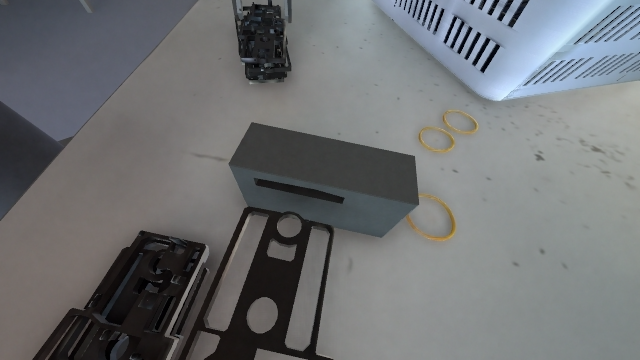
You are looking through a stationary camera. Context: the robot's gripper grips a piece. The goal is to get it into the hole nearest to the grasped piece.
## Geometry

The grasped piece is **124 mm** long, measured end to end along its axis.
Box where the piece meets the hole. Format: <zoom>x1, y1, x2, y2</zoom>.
<zoom>160, 90, 430, 360</zoom>
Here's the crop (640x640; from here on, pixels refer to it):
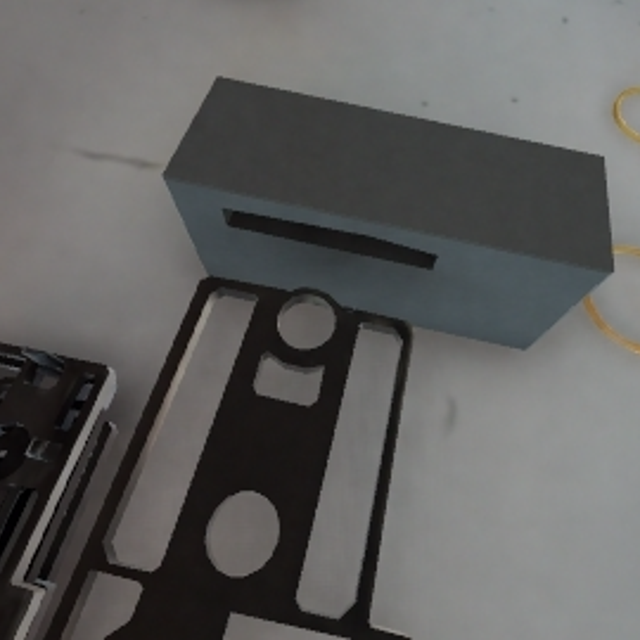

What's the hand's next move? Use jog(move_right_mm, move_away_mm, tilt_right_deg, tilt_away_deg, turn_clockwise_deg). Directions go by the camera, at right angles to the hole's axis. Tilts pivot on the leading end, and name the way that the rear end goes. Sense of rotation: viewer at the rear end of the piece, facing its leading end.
jog(0.3, 0.0, 0, 0, 0)

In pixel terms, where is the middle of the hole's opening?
x=329, y=238

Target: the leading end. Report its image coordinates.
x=311, y=291

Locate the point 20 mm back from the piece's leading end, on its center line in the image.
x=278, y=405

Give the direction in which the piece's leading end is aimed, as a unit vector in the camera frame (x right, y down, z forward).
[0.19, -0.81, 0.55]

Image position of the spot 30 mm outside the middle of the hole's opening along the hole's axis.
x=283, y=395

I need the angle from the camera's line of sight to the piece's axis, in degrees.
67

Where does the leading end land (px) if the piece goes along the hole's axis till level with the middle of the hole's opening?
x=327, y=237

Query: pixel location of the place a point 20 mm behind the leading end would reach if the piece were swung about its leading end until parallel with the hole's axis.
x=278, y=405
